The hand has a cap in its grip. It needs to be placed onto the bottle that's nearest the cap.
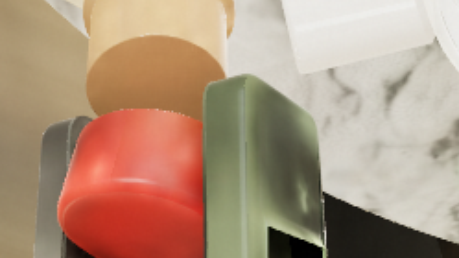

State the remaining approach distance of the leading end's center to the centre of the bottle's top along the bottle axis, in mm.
14.9 mm

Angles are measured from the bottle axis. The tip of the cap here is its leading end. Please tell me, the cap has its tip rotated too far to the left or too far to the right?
Too far to the right.

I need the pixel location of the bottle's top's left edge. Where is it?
x=84, y=90

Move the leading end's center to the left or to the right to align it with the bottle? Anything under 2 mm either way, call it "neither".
neither

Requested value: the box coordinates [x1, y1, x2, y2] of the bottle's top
[85, 35, 228, 140]

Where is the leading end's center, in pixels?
x=159, y=160

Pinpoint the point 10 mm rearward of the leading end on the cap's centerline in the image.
x=149, y=220

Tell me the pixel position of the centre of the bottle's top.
x=157, y=91

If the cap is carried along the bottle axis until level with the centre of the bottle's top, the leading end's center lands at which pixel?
x=160, y=91

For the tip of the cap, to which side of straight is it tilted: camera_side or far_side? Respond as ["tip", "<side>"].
["tip", "camera_side"]

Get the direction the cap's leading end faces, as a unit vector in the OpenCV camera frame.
[0.13, -0.81, 0.57]

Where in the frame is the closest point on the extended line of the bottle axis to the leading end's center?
x=156, y=160
